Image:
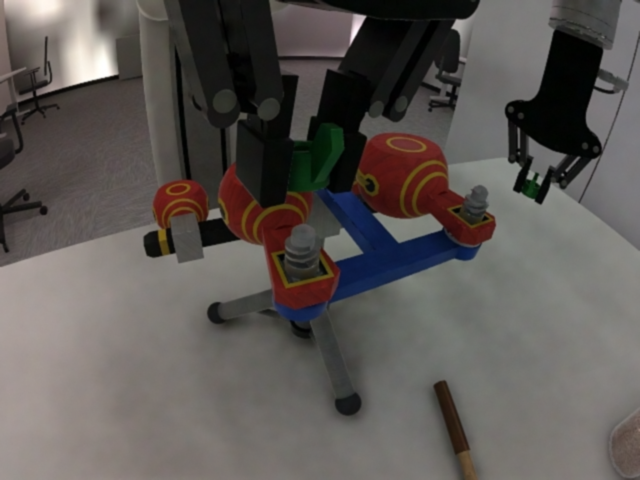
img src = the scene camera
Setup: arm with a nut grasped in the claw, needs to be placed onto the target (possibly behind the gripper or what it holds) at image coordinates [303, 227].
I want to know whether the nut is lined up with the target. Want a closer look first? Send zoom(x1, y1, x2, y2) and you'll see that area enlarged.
zoom(200, 80, 400, 280)
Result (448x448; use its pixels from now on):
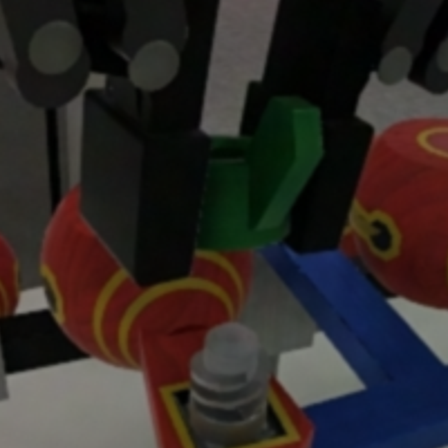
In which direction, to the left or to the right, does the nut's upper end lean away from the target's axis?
Left
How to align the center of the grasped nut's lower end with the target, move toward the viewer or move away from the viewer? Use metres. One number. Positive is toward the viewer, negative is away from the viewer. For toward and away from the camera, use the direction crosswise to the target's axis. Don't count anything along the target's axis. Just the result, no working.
0.0071
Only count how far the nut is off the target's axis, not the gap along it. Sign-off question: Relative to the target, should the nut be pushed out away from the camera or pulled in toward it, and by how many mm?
In toward the camera, 7.1 mm
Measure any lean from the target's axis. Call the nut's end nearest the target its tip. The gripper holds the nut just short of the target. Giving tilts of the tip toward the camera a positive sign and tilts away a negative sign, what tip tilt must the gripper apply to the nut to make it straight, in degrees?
-11.1°
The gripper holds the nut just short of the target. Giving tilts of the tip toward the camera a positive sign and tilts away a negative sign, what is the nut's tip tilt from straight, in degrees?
+11.1°
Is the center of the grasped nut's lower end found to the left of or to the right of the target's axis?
Left
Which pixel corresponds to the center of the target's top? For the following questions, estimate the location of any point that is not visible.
(232, 330)
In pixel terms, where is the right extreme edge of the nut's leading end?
(289, 232)
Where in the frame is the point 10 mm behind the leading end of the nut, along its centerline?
(220, 155)
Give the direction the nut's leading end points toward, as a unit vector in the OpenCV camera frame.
[-0.04, 0.88, 0.47]
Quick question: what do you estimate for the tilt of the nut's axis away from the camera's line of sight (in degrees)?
72.2
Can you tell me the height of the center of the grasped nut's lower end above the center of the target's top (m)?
0.0107
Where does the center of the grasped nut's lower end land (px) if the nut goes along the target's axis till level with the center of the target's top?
(215, 298)
